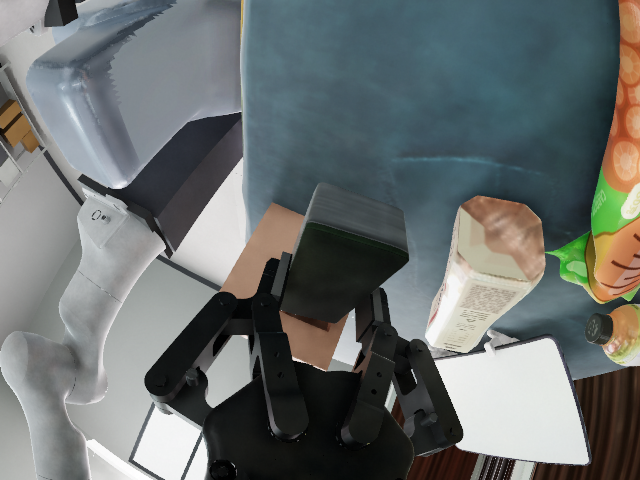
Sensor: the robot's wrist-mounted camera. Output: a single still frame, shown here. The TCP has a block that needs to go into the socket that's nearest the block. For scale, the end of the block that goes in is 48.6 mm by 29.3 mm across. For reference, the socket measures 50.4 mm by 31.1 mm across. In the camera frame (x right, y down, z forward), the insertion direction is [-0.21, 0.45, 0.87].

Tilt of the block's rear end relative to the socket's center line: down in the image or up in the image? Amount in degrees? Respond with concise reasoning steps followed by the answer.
Leading end at [309, 300]
50 mm back along its center line: [326, 274]
If it were straight, that would be at [323, 279]
The difference has a component of 6.1 px up in the image
At about 1.52 px/mm, that's 6.1 / 1.52 = 4.0 mm
Its rear end leans asin(4.0 / 50) = 5° that way, so its leading end points down in the image
Final answer: Up, 5°

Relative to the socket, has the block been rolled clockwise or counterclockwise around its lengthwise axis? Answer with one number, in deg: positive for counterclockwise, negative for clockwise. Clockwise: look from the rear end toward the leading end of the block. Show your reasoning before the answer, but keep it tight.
Across its leading end, its midline runs from [280, 292] to [337, 308]
Matched to the socket, that would run from [281, 287] to [336, 312]
So it's rolled about 10° counterclockwise
Final answer: 10

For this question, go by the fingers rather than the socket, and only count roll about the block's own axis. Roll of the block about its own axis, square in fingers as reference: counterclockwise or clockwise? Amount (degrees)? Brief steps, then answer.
Across its leading end, its midline runs from [280, 292] to [337, 308]
Square in the fingers, that would run from [279, 292] to [337, 307]
So it's rolled about 1° clockwise
Final answer: Clockwise, 1°
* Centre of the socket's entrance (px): [306, 302]
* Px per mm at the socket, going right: 1.2
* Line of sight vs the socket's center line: 17°
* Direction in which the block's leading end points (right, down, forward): [-0.26, 0.51, 0.82]

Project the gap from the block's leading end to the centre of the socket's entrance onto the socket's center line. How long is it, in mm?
Unclear from this far: roughly 0 to 22 mm. A closer look would settle it.
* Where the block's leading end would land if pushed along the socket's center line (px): [307, 302]
